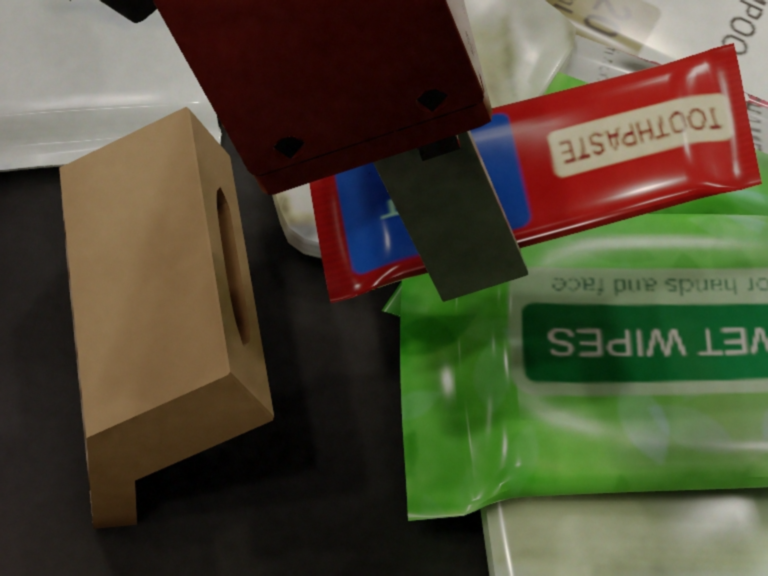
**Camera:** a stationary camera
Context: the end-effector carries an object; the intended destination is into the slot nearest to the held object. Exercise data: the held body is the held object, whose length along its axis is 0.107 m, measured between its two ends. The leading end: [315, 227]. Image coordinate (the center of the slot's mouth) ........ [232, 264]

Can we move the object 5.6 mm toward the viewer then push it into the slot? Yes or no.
No. Tilt the object's rear end 9° toward the top of the picture and 10° toward the viewer, pivoting on its leading end. Then make that move, and push it straight in.

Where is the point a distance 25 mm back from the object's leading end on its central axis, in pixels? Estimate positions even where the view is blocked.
[418, 198]

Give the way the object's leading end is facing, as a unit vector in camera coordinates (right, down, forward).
[-0.96, 0.26, 0.06]

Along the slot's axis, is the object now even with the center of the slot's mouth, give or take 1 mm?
No

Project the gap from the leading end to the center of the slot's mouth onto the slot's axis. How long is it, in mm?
20.7 mm

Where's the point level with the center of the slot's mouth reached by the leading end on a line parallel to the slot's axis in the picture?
[238, 262]

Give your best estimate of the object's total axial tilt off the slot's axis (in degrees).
13
